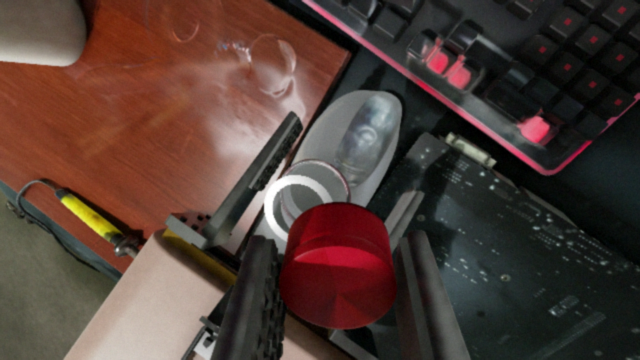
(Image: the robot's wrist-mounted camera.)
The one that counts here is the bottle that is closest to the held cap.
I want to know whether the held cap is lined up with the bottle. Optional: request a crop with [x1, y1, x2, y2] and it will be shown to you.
[230, 70, 500, 340]
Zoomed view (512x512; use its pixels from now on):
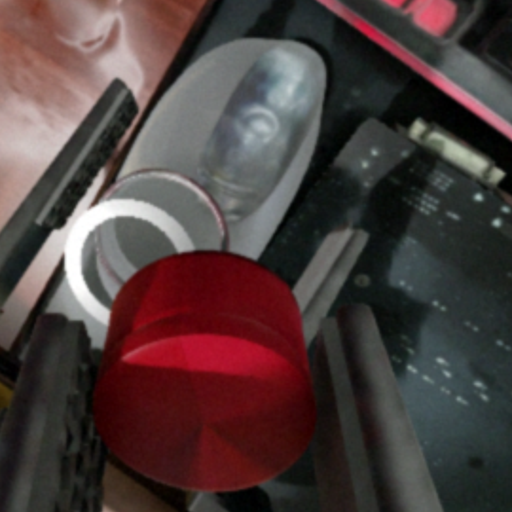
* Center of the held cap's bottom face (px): (205, 330)
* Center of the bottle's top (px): (130, 268)
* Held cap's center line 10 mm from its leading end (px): (205, 378)
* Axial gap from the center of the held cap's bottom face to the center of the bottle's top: 7.9 mm
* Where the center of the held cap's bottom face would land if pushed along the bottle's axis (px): (215, 309)
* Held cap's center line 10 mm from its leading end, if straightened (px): (190, 362)
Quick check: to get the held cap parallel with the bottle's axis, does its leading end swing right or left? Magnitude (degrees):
Right, 12 degrees
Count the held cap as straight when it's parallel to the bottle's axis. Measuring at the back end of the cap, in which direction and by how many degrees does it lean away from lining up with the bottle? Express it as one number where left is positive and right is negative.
-12°
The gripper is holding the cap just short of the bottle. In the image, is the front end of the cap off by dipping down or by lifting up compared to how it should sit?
up
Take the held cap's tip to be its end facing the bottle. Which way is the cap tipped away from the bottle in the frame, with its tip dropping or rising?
rising
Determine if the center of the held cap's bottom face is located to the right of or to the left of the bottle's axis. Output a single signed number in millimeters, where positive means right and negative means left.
15.3
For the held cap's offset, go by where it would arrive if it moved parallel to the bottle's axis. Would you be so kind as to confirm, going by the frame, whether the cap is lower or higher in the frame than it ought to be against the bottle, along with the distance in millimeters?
Lower, 5.9 mm
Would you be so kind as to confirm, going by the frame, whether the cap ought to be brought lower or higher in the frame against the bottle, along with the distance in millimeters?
Higher, 5.9 mm
